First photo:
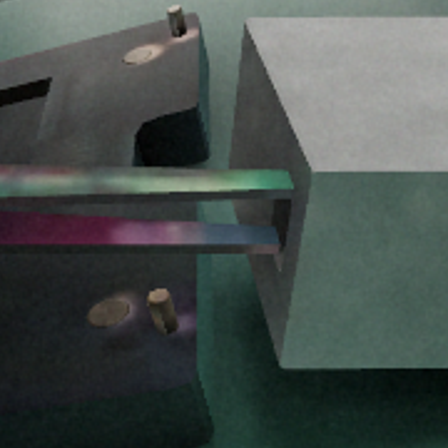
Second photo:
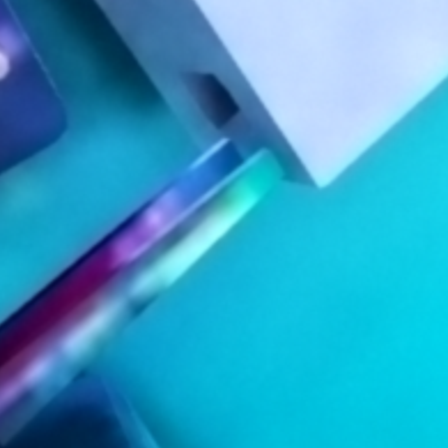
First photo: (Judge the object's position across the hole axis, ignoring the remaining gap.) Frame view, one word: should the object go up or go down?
down
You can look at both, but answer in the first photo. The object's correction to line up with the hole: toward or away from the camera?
Away
